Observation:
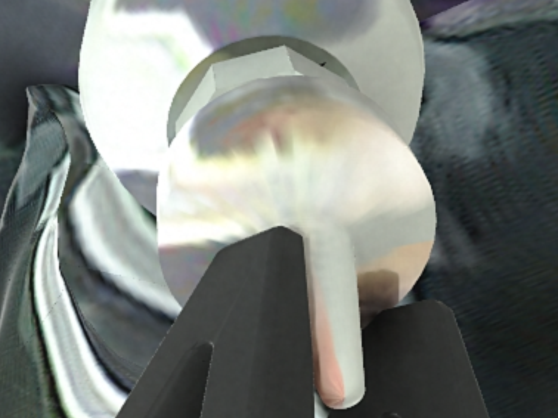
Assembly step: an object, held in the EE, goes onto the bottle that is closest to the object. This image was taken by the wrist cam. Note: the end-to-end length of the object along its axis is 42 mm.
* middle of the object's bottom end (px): (286, 191)
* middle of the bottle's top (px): (275, 161)
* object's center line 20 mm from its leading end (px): (309, 273)
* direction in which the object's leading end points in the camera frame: [-0.16, -0.48, 0.87]
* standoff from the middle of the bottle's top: 14.1 mm
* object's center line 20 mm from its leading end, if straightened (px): (307, 273)
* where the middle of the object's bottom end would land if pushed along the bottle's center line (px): (274, 145)
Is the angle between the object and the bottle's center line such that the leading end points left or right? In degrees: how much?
1° left
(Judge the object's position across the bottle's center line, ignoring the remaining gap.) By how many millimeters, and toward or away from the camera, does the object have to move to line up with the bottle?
2.8 mm away from the camera.
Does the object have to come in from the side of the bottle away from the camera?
No
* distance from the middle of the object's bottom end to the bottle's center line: 2.8 mm
